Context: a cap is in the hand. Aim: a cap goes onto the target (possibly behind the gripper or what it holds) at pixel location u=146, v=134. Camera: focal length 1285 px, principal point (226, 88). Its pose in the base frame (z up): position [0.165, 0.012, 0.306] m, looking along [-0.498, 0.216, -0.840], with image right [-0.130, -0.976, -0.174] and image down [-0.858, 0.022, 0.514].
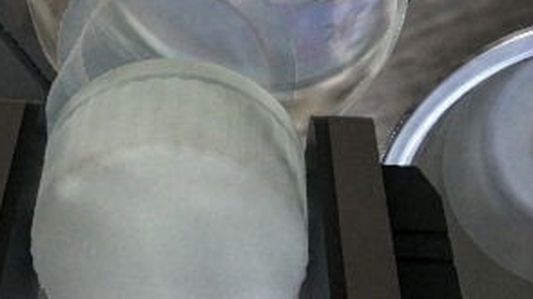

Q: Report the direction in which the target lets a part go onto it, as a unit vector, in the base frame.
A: [0.00, 0.00, -1.00]
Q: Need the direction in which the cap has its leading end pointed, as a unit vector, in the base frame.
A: [0.04, 0.15, -0.99]
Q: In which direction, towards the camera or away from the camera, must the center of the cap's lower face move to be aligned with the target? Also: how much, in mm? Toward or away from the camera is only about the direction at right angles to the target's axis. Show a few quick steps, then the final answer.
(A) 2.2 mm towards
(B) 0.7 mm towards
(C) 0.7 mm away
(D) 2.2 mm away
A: Leading end at (175, 169), target at (146, 134)
Gap along the axis ≈ 3.5 mm
Pushed straight on, it lands at (181, 153)
Its miss has a component of 4.8 px away from the camera
Scale that way ≈ 6.81 px/mm
Offset = 4.8 / 6.81 = 0.7 mm
=> B
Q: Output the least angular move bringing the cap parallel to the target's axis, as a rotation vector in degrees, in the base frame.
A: [-9, 3, 0]
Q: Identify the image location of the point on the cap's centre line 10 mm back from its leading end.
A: (170, 223)
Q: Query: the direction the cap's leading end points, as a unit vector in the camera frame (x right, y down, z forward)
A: [0.02, -0.54, 0.84]
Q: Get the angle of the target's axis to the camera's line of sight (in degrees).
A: 36°
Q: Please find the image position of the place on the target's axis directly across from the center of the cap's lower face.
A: (139, 150)
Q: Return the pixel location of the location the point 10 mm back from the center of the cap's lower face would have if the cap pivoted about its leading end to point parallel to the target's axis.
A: (156, 221)
